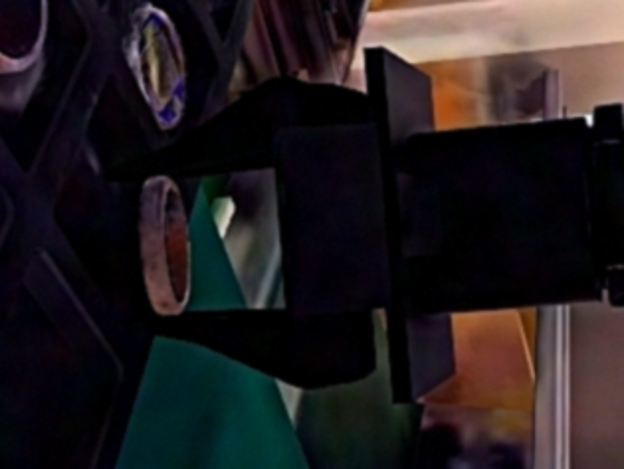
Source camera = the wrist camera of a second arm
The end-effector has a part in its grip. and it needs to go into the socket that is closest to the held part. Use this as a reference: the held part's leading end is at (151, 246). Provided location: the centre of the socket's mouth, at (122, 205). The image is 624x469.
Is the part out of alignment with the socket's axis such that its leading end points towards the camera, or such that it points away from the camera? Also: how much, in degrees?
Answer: towards, 13.0°
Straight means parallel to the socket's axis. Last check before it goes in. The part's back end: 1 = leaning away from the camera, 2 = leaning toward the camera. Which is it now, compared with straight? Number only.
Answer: 1
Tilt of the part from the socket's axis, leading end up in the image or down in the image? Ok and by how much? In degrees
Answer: up, 0.6°
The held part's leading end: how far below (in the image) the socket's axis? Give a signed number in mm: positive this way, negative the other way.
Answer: 14.5
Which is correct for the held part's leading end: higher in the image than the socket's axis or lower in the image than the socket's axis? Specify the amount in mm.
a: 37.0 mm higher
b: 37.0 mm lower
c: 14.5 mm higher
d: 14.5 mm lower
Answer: d
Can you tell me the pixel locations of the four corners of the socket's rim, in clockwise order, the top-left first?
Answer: (111, 68), (178, 198), (134, 341), (51, 213)
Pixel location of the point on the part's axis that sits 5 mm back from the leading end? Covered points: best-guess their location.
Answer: (167, 245)
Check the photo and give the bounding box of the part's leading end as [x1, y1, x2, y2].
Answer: [135, 178, 166, 314]
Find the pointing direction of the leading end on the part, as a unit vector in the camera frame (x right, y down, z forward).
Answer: [-0.99, 0.08, -0.07]
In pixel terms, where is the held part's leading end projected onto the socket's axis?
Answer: (150, 202)
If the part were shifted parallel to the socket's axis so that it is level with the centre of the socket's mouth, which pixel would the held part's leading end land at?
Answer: (124, 249)
